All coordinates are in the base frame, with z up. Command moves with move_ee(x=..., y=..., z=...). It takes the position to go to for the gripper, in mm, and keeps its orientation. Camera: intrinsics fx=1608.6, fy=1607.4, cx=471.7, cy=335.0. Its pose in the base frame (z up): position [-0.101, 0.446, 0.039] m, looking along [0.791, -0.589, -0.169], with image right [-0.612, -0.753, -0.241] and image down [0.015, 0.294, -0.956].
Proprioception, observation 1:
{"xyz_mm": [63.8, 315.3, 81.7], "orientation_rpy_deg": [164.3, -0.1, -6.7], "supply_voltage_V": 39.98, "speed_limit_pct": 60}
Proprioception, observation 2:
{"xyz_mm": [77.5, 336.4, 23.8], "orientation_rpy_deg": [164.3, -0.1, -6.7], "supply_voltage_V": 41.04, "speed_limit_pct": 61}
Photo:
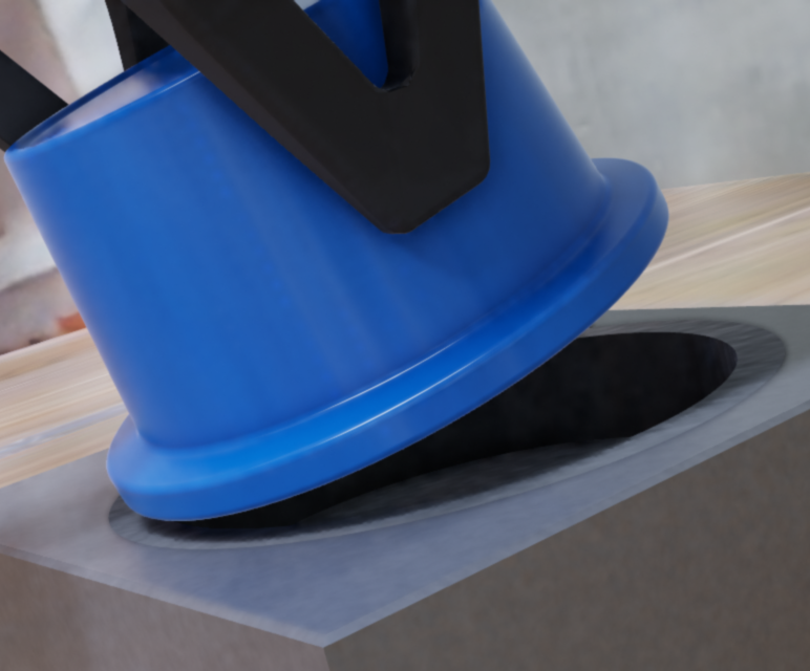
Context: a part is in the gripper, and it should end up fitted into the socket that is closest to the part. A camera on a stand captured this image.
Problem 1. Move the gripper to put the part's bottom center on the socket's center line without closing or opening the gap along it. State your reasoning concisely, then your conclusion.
Now at [77.5, 336.4, 23.8]
Move by [3.5, -7.6, 0.0]
x: 77.5 + 3.5 = 81.0
y: 336.4 - 7.6 = 328.8
z: 23.8 + 0.0 = 23.8
=> move_ee(x=81.0, y=328.8, z=23.8)
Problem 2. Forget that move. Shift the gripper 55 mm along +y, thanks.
move_ee(x=77.5, y=391.4, z=23.8)
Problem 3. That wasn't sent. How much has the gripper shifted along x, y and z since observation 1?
[13.7, 21.1, -57.9]
